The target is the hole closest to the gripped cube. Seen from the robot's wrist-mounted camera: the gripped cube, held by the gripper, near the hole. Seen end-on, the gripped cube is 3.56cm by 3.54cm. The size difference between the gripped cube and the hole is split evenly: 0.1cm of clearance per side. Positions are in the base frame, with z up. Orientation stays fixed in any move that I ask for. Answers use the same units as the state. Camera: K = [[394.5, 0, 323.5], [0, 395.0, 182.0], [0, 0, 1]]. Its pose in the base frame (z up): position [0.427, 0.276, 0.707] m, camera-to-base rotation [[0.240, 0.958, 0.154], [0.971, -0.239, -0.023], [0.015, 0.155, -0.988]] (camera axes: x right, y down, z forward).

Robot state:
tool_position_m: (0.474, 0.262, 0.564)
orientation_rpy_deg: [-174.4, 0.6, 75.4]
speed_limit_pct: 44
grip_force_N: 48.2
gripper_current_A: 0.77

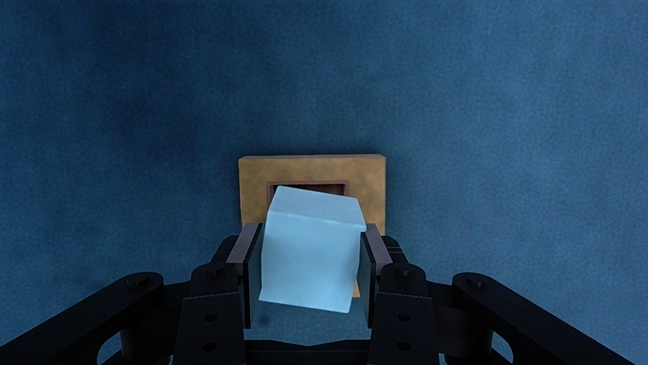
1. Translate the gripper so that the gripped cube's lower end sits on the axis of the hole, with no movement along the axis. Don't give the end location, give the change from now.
(0.001, -0.002, 0.000)
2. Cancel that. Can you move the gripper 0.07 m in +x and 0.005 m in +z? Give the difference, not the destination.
(0.070, 0.000, 0.005)
